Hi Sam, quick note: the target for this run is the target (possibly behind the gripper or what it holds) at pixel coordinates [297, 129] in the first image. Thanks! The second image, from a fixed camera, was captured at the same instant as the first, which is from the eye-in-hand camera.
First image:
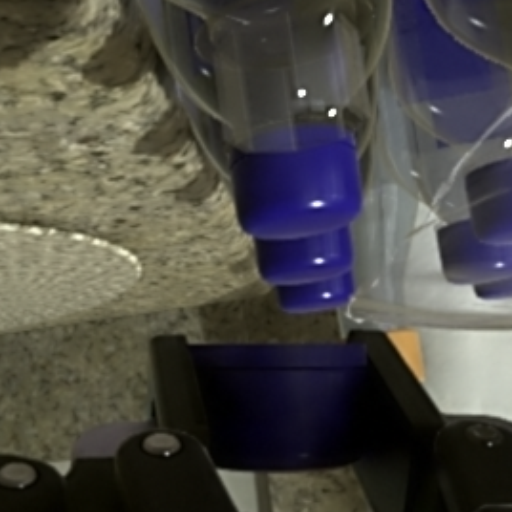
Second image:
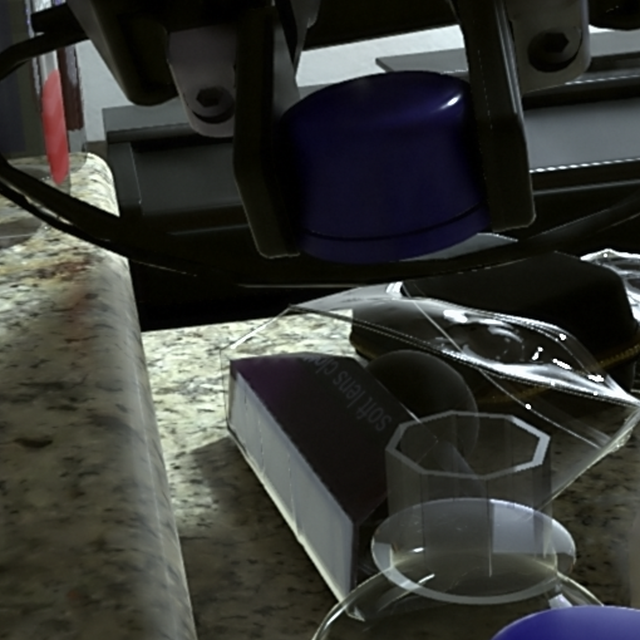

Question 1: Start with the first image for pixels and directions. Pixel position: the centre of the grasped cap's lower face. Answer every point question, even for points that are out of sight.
(273, 343)
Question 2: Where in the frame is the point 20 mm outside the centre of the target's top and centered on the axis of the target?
(313, 241)
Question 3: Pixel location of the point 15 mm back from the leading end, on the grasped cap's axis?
(274, 433)
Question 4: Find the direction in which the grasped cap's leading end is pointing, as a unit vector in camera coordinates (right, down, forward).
[0.00, -1.00, 0.04]
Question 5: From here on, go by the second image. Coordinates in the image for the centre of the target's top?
(467, 443)
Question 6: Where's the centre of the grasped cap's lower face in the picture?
(394, 220)
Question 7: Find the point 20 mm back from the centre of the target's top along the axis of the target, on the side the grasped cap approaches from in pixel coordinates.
(462, 323)
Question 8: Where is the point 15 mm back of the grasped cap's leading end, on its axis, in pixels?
(378, 128)
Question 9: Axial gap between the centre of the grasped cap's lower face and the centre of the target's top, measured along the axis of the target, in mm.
37 mm
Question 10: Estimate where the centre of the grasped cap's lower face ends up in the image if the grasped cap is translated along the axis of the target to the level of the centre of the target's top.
(406, 442)
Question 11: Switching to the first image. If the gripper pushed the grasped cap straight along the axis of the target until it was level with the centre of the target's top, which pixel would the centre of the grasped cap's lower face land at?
(244, 133)
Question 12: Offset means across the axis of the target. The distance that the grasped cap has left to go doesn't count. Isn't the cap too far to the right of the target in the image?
No
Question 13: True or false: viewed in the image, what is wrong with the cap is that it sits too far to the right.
False
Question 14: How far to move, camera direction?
3 mm away from the camera.
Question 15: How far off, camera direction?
3 mm too close to the camera.
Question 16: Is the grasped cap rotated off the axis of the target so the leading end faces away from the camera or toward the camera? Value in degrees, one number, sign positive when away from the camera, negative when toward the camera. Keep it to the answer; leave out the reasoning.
-5.5
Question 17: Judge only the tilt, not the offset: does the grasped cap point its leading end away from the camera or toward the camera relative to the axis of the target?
Toward
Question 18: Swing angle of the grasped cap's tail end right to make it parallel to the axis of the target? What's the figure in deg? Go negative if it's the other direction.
7.4
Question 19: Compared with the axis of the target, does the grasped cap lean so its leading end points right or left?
Right
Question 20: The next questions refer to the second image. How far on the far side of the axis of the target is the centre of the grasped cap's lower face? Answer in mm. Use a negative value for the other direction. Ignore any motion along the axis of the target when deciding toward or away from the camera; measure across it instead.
1
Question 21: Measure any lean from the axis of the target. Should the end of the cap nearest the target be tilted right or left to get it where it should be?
left
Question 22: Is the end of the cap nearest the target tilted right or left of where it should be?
right
